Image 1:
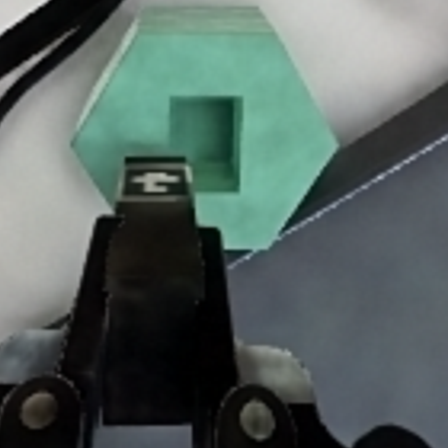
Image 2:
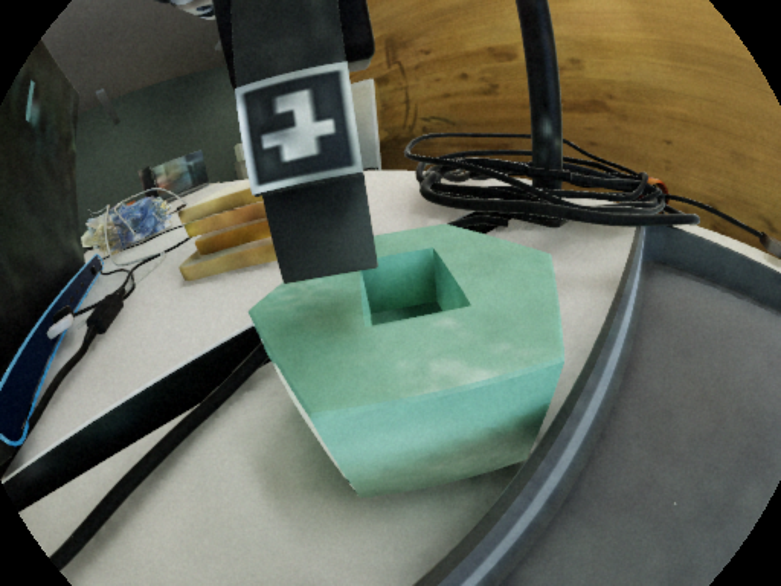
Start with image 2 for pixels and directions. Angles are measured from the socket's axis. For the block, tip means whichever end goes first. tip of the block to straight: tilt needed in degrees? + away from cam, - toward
+6°
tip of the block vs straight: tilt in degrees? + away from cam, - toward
-6°
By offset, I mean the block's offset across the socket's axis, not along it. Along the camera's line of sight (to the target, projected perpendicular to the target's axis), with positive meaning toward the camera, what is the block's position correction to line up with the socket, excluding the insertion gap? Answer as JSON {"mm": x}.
{"mm": -7.1}
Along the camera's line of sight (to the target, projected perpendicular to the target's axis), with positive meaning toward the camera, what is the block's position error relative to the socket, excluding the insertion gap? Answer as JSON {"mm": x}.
{"mm": 7.1}
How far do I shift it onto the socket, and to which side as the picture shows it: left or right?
16.6 mm to the right
